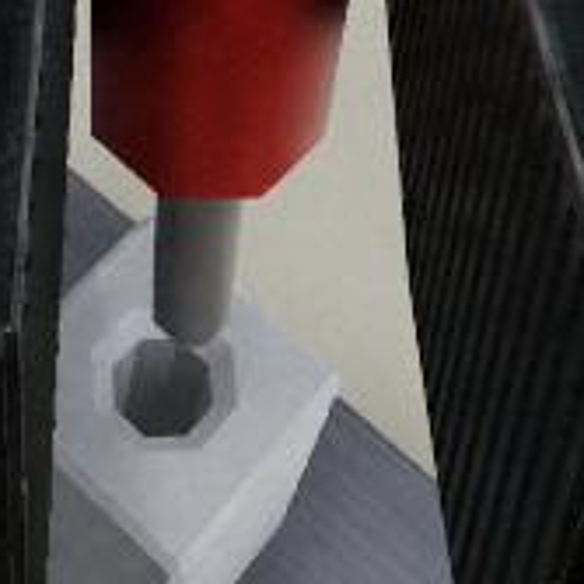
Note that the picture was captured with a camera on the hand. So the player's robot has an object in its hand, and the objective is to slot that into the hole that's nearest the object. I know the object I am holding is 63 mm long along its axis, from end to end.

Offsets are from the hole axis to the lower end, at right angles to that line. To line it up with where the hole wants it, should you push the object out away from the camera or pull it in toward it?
Push out
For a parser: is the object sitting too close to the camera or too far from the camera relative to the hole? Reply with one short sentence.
It is too close to the camera.
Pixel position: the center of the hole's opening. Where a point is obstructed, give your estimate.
[164, 377]
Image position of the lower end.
[188, 335]
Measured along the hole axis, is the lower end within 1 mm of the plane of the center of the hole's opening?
no
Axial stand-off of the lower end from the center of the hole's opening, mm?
17.9 mm
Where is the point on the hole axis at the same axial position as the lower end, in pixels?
[187, 283]
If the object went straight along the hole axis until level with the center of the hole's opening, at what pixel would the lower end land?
[164, 426]
